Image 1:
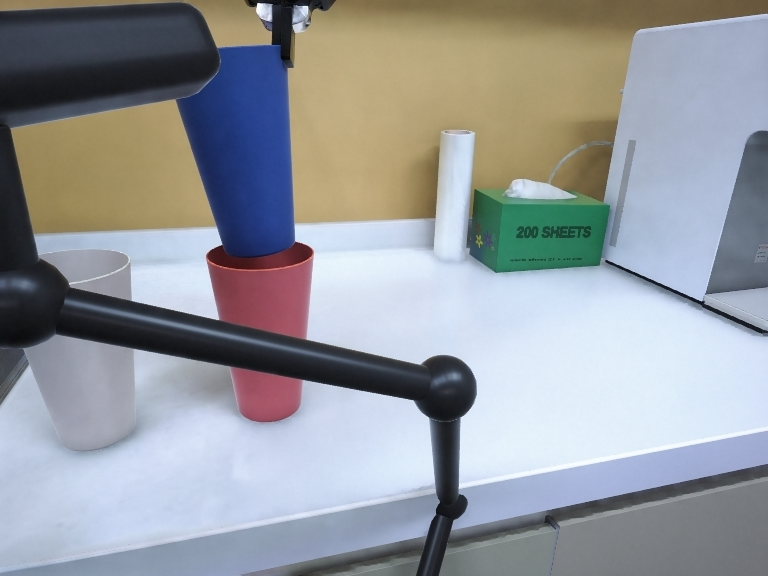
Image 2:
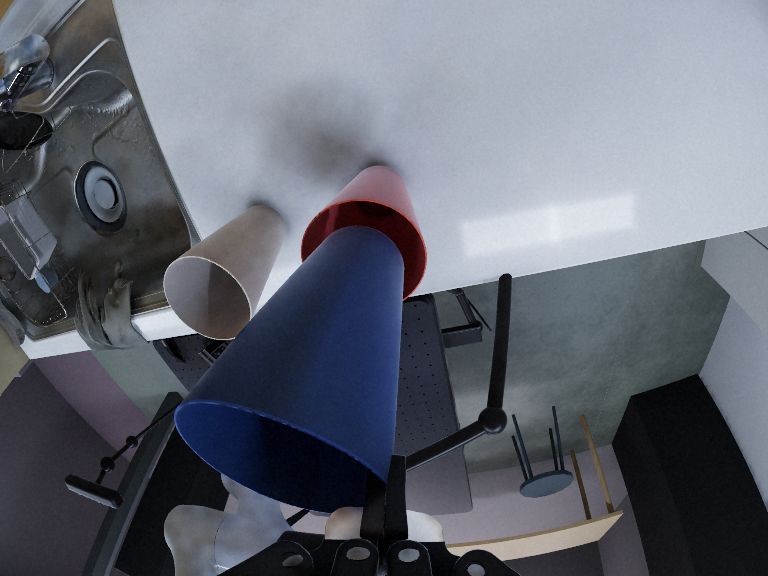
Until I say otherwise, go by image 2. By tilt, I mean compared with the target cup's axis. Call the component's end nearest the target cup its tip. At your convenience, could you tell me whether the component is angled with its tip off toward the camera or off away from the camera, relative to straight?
Toward
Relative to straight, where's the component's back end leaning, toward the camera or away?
It's leaning away from the camera.
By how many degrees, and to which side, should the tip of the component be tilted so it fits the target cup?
5° to the left
